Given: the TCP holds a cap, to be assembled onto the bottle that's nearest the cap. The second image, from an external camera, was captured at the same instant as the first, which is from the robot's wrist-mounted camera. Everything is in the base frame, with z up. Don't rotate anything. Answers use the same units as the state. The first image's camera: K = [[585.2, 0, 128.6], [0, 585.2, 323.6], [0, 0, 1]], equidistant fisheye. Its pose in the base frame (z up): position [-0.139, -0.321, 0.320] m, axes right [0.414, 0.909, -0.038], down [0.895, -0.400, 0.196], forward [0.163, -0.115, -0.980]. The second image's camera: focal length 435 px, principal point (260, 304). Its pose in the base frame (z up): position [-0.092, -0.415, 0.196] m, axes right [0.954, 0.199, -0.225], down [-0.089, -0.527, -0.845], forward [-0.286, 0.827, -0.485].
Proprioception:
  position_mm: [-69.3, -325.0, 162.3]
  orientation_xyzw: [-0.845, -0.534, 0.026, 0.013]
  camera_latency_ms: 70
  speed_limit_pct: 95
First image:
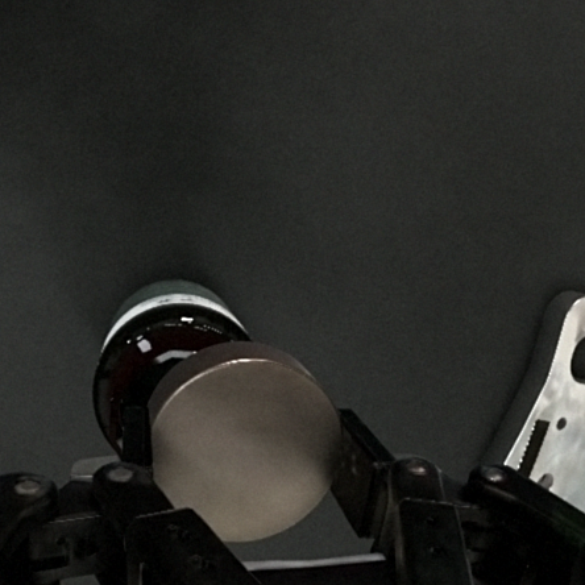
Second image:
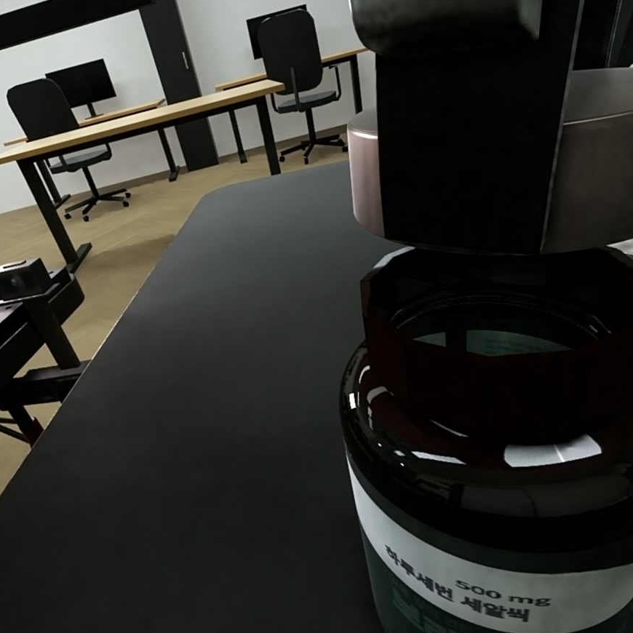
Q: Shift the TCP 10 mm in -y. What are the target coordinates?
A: [-69.3, -335.0, 162.3]

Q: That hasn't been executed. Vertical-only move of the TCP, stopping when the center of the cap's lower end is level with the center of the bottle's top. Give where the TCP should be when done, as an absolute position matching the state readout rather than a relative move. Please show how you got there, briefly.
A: Now at [-69.3, -325.0, 162.3]
Move by [0.0, 0.0, -11.1]
x: -69.3 + 0.0 = -69.3
y: -325.0 + 0.0 = -325.0
z: 162.3 - 11.1 = 151.2
Final answer: [-69.3, -325.0, 151.2]
